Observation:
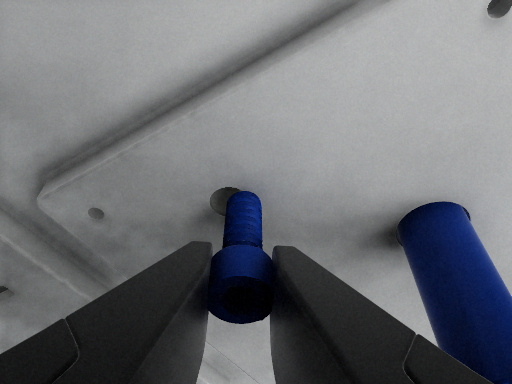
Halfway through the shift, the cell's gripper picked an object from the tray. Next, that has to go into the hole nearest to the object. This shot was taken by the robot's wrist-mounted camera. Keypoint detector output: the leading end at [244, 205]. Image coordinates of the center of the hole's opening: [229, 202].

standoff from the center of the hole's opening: 1 mm
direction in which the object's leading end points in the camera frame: [0.00, -0.56, 0.83]
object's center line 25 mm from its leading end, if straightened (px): [240, 296]
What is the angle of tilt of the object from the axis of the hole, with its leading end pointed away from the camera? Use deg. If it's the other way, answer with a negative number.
6
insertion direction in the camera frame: [0.00, -0.64, 0.77]
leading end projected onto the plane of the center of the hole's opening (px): [244, 203]
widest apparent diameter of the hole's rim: 39 px
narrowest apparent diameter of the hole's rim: 29 px
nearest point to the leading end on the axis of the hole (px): [229, 205]
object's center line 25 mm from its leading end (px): [240, 287]
